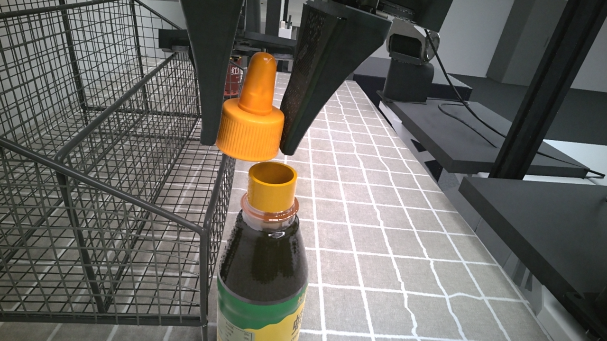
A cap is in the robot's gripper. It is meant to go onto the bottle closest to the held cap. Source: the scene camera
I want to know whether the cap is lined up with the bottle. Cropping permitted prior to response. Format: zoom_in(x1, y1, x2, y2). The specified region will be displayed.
zoom_in(150, 0, 350, 200)
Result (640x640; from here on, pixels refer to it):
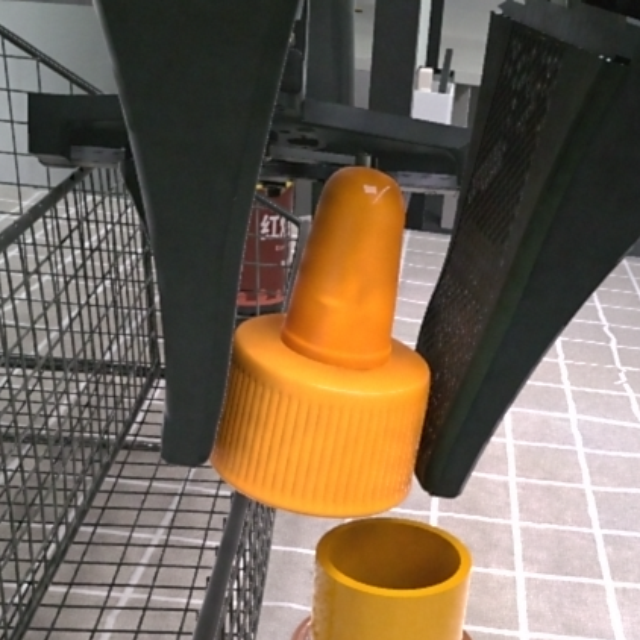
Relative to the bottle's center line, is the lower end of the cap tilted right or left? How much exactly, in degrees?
7.0 deg left
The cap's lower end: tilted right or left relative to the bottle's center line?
left
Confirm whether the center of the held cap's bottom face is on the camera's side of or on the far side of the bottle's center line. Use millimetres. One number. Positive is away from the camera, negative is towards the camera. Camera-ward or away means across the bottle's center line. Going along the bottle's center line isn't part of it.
+3.5
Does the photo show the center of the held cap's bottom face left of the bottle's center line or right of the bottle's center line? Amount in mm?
14.0 mm left
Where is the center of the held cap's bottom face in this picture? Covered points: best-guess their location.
[311, 467]
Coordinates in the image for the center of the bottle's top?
[394, 554]
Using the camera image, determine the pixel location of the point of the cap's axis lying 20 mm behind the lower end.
[334, 348]
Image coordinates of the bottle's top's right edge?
[472, 560]
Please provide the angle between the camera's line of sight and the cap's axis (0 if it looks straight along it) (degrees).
63.2
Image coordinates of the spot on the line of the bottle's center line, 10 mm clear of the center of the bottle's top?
[399, 499]
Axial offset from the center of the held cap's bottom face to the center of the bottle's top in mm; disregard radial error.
12.5 mm
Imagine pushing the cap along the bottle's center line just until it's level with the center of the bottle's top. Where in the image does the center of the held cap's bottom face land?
[307, 537]
